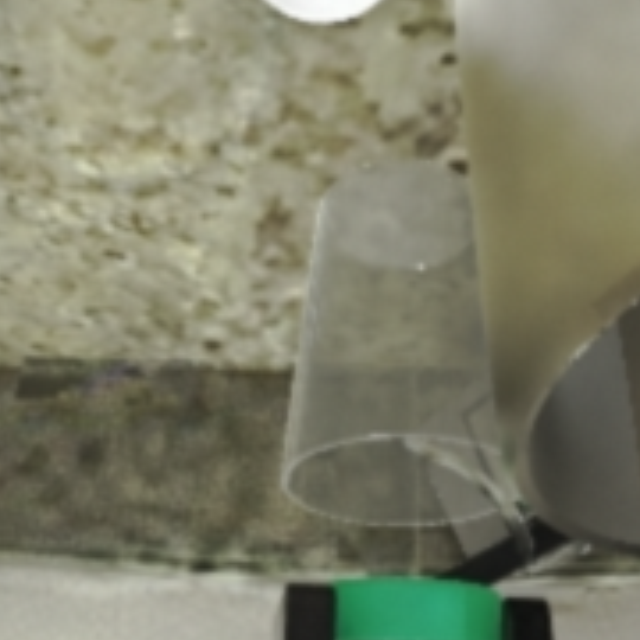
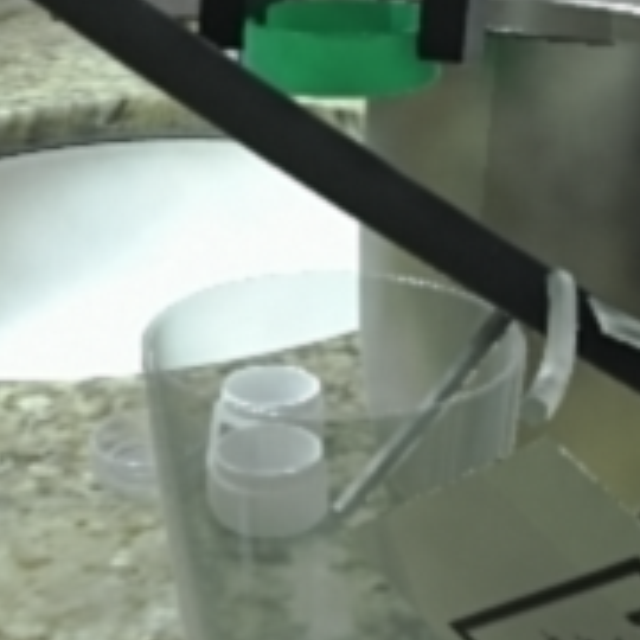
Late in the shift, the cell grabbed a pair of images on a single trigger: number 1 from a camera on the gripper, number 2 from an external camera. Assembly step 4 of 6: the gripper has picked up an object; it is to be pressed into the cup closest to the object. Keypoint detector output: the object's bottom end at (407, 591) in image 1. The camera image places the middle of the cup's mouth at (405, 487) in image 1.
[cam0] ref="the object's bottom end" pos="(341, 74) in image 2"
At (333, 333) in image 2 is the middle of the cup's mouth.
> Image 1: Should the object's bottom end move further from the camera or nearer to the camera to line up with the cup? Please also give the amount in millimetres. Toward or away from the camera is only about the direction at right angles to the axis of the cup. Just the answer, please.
Further, 31.0 mm
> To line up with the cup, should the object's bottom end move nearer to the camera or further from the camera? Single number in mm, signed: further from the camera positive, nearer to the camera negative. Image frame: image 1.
+31.0
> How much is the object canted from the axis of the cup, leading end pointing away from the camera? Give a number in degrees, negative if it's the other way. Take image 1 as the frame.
-4.8
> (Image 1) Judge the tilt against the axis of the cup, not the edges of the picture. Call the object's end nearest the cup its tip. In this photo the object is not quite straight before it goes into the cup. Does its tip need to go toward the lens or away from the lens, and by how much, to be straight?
Away from the lens, 4.8°
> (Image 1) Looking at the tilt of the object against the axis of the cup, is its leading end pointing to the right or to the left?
Right
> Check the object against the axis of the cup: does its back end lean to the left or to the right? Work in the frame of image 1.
Left
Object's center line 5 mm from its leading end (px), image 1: (406, 622)
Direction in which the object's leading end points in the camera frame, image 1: [0.04, -0.94, 0.35]
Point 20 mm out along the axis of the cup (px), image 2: (337, 189)
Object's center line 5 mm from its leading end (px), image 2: (342, 42)
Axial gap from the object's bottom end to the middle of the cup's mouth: 30.0 mm
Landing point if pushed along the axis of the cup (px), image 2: (333, 260)
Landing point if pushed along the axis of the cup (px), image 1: (406, 423)
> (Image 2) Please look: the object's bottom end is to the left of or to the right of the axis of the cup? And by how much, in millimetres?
Left, 0.3 mm
